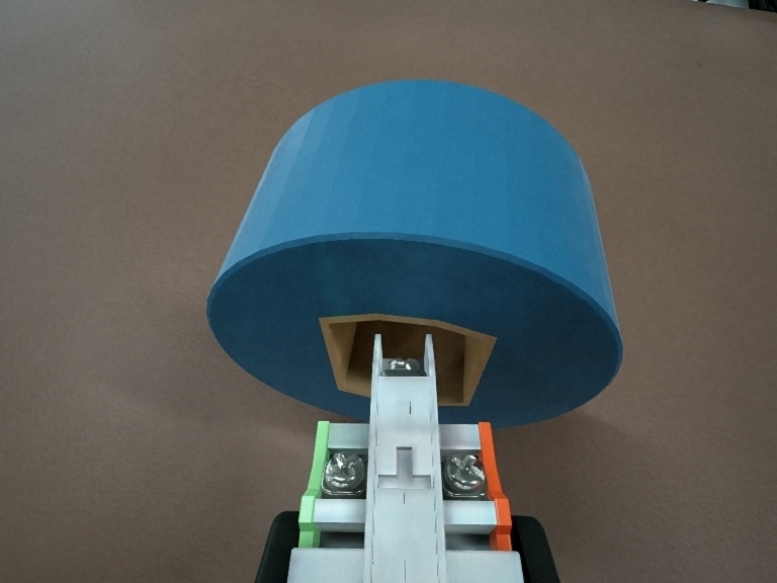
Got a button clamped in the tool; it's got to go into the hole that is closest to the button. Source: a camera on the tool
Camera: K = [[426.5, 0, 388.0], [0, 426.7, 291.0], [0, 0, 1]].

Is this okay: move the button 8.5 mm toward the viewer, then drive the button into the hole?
Not yet. That move goes the wrong way. Tilt the button's back end 6° to the left and 4° away from the viewer, pivoting on its leading end. Shift the button 8.5 mm away from the viewer. Then push it straight in.
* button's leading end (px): [403, 373]
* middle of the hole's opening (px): [404, 368]
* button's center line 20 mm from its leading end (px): [403, 470]
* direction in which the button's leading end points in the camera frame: [0.02, -0.78, 0.63]
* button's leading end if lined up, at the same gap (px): [401, 388]
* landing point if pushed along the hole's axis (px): [405, 352]
